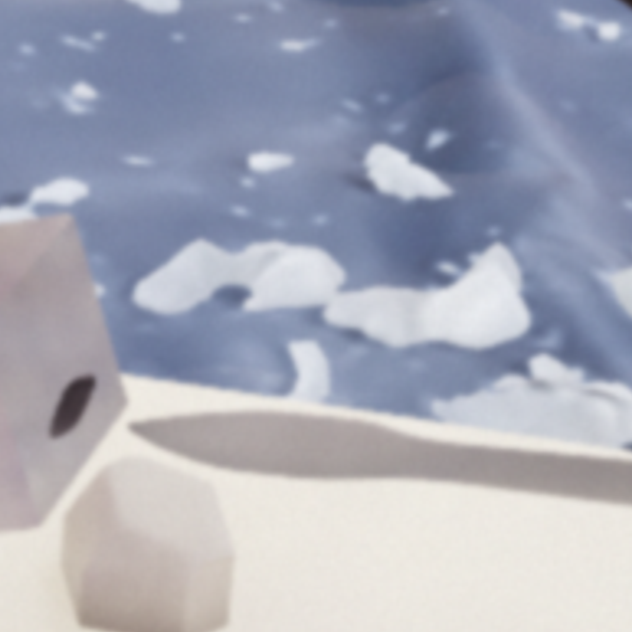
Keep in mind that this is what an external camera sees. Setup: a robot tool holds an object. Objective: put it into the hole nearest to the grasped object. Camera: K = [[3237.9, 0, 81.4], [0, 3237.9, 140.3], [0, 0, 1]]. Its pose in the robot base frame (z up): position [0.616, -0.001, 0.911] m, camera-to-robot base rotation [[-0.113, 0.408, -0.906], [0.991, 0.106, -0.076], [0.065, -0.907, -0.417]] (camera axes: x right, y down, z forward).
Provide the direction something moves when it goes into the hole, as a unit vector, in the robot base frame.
[-0.20, -0.91, -0.35]

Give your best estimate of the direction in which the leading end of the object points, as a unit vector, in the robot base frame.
[-0.37, -0.91, -0.20]

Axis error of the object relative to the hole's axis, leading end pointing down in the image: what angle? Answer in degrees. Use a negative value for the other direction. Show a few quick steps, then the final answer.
Leading end at (128, 425)
20 mm back along its center line: (436, 463)
If it were straight, that would be at (446, 388)
The difference has a component of 73.0 px down in the image
At about 17.61 px/mm, that's 73.0 / 17.61 = 4.1 mm
Its back end leans asin(4.1 / 20) = 12° that way, so its leading end points up in the image
So: -12

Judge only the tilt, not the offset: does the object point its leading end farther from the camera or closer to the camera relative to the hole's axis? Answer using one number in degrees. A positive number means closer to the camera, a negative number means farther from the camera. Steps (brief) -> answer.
If it were straight, the object would be seen about 67° from end-on
It's seen about 62° from end-on
Its back end leans 67 - 62 = 5° closer to the camera, so its leading end points farther from the camera
So: -5

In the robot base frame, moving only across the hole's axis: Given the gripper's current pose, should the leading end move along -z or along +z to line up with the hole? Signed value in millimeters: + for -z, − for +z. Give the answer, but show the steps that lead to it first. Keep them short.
Move down in the image ≈ -1.6 mm, along [0.47, 0.23, -0.85]
Move farther from the camera ≈ -0.6 mm, along [-0.86, 0.34, -0.38]
z: -1.6 × -0.85 + -0.6 × -0.38 = 1.6 mm
So: -1.6

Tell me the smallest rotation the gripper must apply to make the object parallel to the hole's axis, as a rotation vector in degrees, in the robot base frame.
[8, -5, 9]

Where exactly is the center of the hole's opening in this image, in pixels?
(72, 404)

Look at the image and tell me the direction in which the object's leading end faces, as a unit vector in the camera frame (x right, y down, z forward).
[-0.87, -0.06, 0.49]

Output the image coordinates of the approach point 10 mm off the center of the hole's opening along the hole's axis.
(226, 386)

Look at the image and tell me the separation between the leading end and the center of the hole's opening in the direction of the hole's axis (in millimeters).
3.2

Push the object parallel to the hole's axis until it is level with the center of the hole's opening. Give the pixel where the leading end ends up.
(80, 431)
